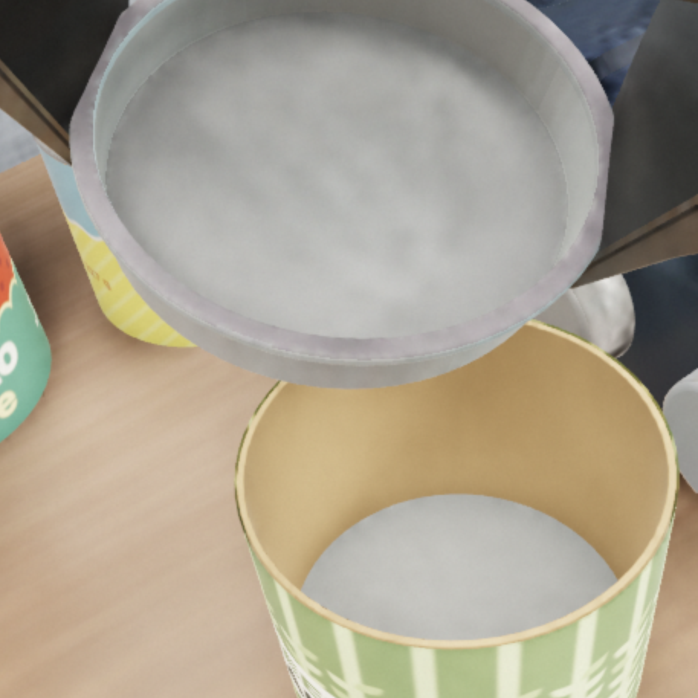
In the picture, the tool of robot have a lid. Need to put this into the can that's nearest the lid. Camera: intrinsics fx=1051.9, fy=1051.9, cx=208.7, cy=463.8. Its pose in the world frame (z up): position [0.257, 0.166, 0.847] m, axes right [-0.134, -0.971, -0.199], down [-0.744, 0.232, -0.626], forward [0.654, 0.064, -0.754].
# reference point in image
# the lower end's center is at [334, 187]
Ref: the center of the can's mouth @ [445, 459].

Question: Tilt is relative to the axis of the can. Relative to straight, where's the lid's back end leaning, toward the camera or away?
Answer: It's leaning toward the camera.
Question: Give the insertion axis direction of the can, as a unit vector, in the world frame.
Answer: [0.00, 0.00, -1.00]
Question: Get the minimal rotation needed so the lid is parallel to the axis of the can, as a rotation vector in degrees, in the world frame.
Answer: [-10, 15, 0]
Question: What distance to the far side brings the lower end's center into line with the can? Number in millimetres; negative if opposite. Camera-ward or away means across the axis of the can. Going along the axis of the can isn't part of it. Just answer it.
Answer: -11.0
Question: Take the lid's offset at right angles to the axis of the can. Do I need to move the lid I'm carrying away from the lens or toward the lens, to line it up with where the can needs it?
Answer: I need to move it toward the lens.
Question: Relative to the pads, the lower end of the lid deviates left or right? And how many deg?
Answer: Left, 0.2°
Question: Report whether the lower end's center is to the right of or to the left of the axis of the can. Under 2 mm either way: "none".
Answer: Left
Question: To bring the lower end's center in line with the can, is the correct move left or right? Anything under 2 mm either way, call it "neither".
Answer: Right
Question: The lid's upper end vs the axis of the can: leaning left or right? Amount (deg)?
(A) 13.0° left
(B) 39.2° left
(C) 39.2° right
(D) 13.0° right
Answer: D
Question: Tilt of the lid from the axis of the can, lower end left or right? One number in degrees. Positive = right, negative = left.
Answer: -13.0
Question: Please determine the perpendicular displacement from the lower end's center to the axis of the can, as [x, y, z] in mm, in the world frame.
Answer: [-12.9, -9.2, 0.0]
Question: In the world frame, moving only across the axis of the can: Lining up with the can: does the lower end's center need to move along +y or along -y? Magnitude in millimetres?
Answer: -y, 9.2 mm
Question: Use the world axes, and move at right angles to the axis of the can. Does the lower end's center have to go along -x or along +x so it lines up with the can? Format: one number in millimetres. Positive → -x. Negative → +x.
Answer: 12.9
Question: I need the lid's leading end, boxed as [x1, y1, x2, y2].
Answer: [99, 20, 570, 389]
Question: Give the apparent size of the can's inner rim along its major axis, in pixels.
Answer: 424 px
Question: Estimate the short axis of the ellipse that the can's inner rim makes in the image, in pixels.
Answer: 321 px
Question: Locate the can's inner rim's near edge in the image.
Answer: [468, 641]
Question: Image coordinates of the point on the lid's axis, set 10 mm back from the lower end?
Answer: [345, 129]
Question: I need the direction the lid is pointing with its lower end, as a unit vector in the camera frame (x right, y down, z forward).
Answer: [-0.02, 0.44, 0.90]
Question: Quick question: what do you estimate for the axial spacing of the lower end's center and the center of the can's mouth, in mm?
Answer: 42.1 mm
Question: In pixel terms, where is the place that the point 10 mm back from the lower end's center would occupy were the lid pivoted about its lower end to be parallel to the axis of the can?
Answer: [325, 117]
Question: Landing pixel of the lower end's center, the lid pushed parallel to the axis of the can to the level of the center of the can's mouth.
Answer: [364, 411]
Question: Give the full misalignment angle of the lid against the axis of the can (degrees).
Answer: 18.7°
